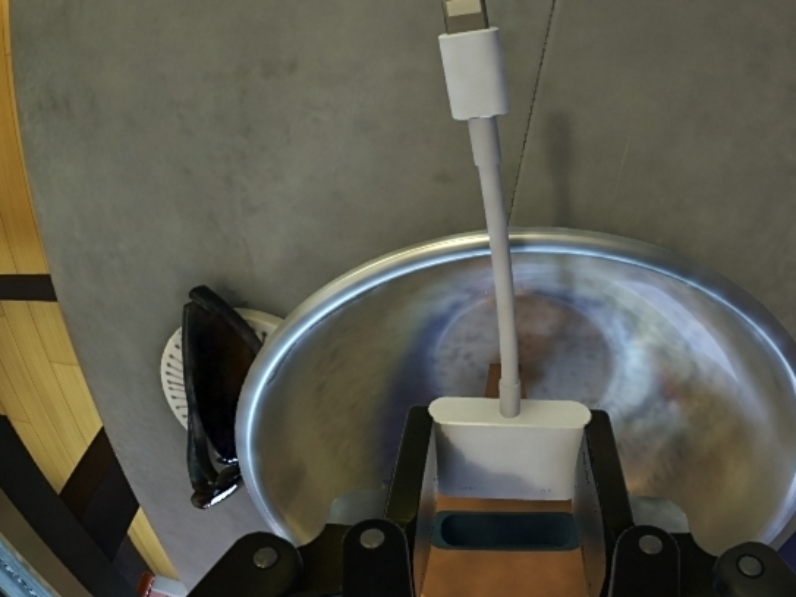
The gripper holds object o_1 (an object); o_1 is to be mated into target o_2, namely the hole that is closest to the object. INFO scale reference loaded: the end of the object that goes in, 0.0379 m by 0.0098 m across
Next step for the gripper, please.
Move the object 4.9 mm away from the camera. Then guide it straight in.
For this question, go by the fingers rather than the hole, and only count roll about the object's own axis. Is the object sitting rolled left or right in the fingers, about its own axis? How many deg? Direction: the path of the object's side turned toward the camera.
1° left
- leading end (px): (506, 487)
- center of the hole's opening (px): (505, 530)
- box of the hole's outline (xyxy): [440, 514, 570, 547]
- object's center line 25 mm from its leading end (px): (509, 421)
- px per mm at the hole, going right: 3.2
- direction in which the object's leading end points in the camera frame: [-0.01, 0.75, 0.66]
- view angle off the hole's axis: 34°
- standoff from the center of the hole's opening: 27.4 mm
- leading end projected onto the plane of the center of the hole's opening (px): (503, 544)
